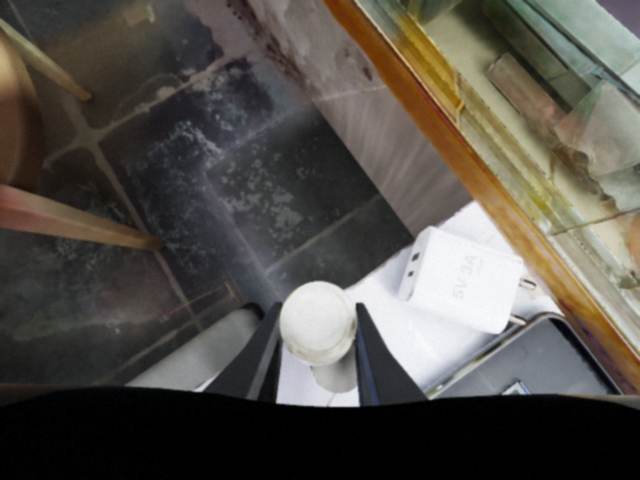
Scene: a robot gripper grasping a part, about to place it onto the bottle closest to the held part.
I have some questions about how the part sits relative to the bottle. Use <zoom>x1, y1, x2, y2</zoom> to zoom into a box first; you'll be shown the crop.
<zoom>220, 230, 440, 450</zoom>
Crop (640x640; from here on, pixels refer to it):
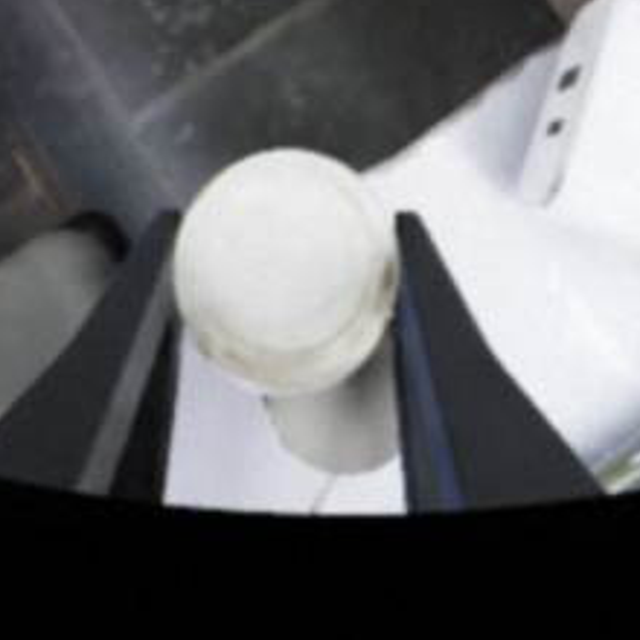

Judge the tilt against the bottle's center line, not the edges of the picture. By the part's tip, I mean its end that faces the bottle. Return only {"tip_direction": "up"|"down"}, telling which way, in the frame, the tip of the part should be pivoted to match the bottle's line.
{"tip_direction": "up"}

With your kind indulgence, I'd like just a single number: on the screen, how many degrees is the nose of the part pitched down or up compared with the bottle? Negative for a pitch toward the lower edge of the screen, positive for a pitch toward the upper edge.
-15°

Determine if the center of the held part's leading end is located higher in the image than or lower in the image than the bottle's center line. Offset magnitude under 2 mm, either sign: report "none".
higher

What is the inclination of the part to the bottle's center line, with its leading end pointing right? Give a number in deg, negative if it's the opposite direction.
1
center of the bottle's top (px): (347, 387)
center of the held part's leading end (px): (287, 280)
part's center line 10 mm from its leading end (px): (285, 265)
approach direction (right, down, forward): [0.02, 0.18, 0.98]
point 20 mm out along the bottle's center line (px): (353, 417)
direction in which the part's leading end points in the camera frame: [0.03, 0.43, 0.90]

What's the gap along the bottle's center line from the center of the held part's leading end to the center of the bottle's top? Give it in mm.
Unclear when looking along the axis: probably 0 to 14 mm. A look from the side would settle it.
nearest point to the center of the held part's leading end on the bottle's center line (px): (348, 394)
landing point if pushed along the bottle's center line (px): (288, 277)
